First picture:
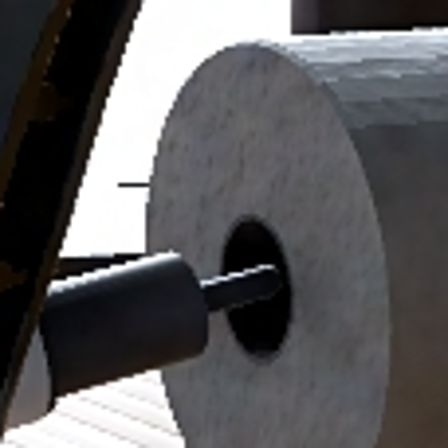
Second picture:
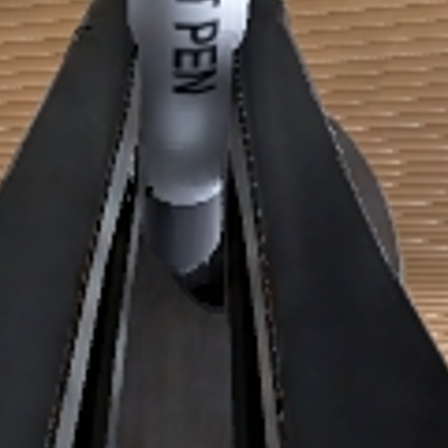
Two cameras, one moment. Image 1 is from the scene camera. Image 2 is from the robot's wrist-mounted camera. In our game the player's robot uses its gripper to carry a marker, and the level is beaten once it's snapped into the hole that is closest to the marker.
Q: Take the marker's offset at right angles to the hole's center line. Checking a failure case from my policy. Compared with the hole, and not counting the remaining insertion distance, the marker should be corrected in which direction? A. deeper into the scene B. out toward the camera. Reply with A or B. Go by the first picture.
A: A
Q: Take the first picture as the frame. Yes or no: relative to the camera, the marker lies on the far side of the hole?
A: No
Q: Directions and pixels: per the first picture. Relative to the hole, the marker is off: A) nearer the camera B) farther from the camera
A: A
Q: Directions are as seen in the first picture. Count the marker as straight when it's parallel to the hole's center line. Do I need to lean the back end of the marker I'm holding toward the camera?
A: Yes.
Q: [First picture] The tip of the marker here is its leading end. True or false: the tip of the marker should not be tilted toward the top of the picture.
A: True
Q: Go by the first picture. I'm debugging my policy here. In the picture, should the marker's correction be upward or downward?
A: Downward
